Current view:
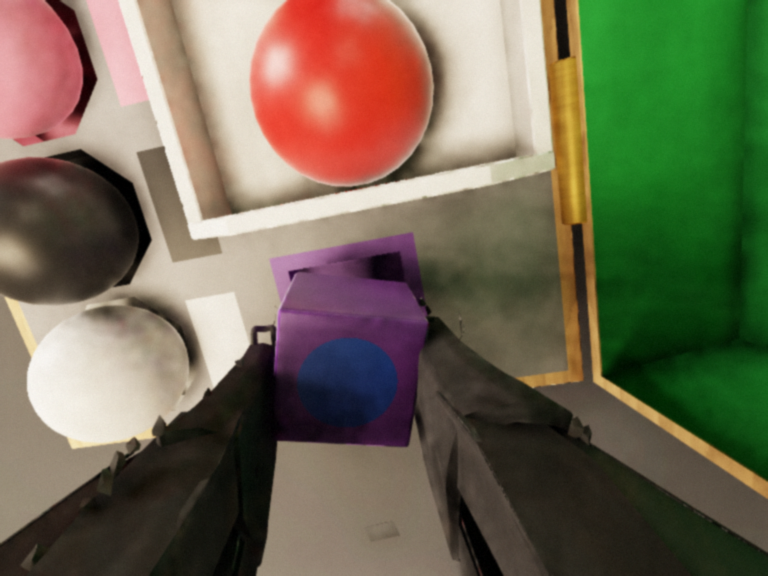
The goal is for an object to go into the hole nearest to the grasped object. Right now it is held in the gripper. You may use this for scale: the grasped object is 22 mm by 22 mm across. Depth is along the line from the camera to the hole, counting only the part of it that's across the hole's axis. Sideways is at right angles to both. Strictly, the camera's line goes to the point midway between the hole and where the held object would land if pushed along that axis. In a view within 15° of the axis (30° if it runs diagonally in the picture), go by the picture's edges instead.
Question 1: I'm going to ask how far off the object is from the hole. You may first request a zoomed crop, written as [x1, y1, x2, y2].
[210, 150, 480, 420]
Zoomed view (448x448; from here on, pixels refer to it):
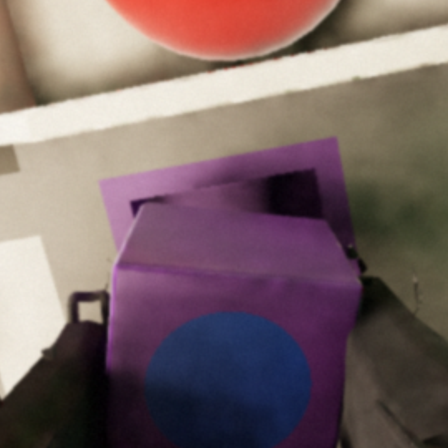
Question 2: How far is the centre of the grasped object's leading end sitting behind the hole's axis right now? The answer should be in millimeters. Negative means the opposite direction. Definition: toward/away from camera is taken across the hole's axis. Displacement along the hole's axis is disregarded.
-0.4
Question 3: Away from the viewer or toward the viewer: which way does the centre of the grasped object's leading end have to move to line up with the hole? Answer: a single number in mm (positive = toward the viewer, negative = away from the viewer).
-0.4
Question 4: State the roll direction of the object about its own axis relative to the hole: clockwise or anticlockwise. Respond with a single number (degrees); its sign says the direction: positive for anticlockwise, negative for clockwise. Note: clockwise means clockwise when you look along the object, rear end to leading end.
-17
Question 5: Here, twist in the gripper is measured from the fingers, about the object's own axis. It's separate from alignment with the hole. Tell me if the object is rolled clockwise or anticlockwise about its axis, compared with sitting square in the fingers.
clockwise
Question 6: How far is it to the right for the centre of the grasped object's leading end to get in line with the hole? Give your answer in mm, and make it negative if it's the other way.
0.3
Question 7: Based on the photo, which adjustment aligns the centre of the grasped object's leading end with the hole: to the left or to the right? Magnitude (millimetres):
right, 0.3 mm
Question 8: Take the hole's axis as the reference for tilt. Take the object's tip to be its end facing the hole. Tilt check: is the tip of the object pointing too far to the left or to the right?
left
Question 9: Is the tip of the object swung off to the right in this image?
No.
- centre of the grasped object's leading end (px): (227, 297)
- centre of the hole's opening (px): (240, 274)
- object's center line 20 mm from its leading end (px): (228, 377)
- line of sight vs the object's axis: 22°
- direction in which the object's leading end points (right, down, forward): [-0.09, -0.28, 0.96]
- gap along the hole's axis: 9.6 mm
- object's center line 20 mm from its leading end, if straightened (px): (192, 374)
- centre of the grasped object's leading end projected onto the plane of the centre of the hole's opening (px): (238, 271)
